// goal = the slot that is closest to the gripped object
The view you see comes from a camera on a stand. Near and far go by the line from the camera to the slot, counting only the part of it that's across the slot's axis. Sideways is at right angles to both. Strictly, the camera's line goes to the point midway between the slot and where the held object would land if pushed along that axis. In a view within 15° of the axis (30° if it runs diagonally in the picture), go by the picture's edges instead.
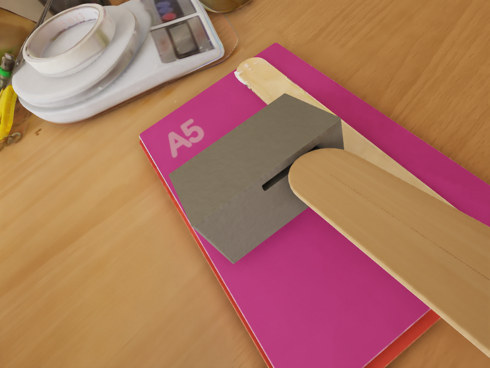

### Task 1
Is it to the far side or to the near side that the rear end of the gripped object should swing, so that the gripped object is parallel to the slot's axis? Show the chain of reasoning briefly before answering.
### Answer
If it were straight, the gripped object would be seen about 50° from end-on
It's seen about 56° from end-on
Its rear end leans 56 - 50 = 6° to the far side, so its leading end points to the near side
So: Near side
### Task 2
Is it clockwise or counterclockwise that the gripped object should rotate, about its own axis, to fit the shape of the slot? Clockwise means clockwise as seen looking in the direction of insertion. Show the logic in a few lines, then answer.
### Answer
Across its leading end, its midline runs from [288, 165] to [314, 149]
Matched to the slot, that would run from [288, 167] to [314, 146]
So it's rolled about 10° clockwise
So: Counterclockwise
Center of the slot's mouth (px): [292, 166]
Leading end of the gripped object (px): [301, 157]
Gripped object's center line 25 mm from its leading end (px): [361, 197]
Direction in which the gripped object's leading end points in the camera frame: [-0.54, -0.54, 0.64]
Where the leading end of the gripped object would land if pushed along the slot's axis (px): [299, 155]
